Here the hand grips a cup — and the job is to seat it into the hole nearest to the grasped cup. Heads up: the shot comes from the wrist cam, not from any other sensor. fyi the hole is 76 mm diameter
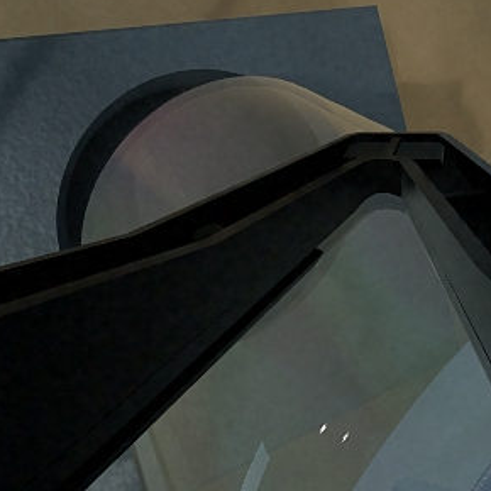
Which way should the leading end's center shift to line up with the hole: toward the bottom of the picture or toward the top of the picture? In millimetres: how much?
up, 3.3 mm

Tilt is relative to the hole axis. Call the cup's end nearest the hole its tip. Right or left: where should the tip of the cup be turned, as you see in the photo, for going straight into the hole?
right

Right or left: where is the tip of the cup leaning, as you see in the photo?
left

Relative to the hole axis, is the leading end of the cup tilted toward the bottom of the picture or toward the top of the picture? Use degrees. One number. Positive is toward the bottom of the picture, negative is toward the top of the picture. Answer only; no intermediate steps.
-22

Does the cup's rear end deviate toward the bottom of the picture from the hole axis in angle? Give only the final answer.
yes

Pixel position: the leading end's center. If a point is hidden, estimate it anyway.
(240, 217)

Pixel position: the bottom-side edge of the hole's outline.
(203, 350)

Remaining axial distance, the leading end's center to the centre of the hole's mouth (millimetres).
Unclear when looking along the axis: roughly 15 to 30 mm. A look from the side would settle it.

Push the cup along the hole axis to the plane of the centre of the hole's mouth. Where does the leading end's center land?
(224, 213)
